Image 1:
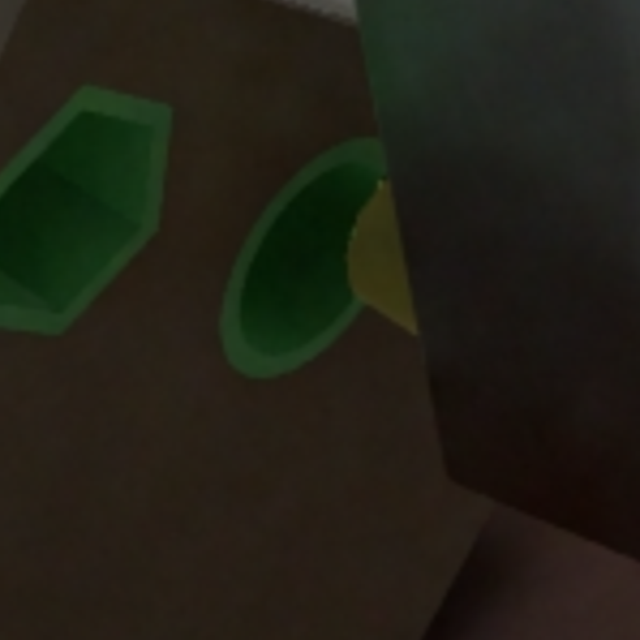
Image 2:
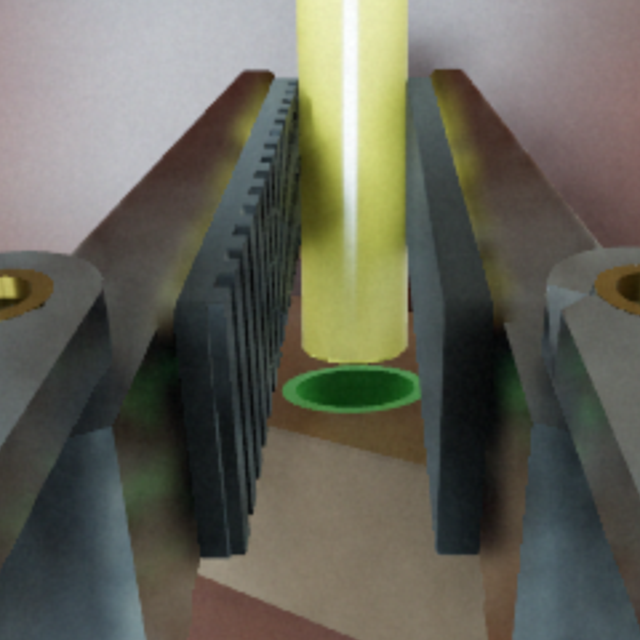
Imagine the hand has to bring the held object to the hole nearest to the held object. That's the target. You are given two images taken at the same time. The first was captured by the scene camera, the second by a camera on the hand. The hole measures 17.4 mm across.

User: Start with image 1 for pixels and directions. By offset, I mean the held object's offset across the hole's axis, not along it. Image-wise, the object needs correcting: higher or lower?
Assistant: Lower
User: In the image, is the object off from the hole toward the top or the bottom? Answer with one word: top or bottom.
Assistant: top
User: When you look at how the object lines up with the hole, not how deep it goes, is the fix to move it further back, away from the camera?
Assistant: Yes
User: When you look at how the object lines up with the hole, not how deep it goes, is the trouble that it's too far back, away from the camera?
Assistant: No
